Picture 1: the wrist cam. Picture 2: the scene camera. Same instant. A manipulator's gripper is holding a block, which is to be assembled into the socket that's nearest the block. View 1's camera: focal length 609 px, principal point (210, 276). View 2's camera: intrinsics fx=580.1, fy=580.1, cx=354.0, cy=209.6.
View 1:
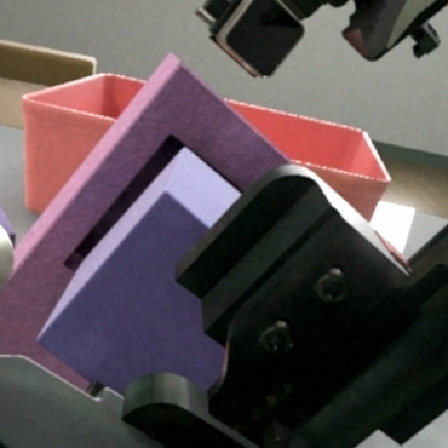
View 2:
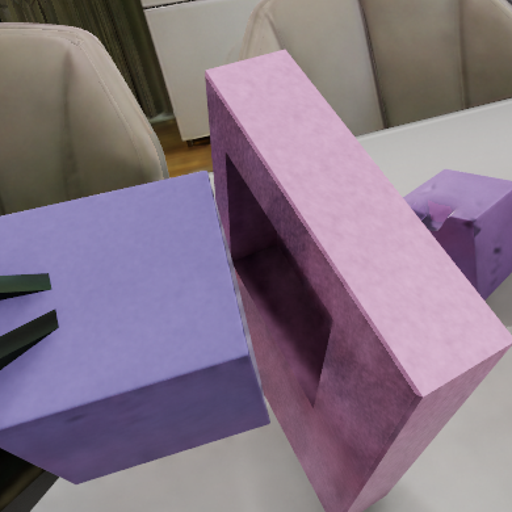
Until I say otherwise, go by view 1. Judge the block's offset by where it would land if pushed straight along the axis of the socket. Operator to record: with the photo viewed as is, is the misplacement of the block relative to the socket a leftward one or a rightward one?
Rightward
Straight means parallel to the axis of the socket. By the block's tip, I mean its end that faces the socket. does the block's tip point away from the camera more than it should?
yes
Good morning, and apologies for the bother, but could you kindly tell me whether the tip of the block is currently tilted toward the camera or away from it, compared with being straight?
Away
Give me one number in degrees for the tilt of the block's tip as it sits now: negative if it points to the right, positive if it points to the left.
-12°
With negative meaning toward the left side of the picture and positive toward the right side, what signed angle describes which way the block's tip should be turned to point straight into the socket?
-12°
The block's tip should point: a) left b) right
a
